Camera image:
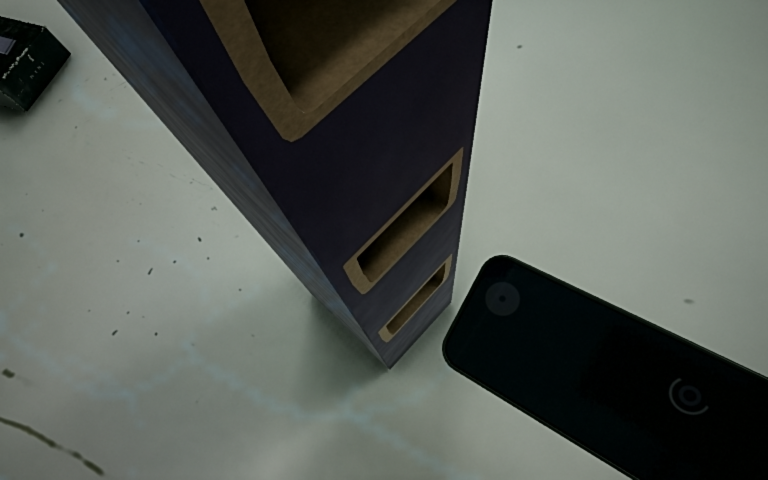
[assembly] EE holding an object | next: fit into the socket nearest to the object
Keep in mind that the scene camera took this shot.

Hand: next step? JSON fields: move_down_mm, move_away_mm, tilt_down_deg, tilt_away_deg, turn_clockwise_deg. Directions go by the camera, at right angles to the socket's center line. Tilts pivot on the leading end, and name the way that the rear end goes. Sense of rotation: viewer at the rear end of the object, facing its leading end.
{"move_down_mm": -5.0, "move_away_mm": -7.5, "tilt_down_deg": 12, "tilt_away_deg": 4, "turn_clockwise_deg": 17}
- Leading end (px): (469, 304)
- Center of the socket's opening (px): (408, 227)
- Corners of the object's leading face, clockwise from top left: (488, 252), (497, 264), (452, 350), (436, 351)
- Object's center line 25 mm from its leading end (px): (572, 360)
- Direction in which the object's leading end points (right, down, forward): [-0.81, -0.42, 0.40]
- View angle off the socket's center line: 72 degrees
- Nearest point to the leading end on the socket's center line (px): (480, 285)
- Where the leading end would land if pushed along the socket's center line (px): (402, 249)
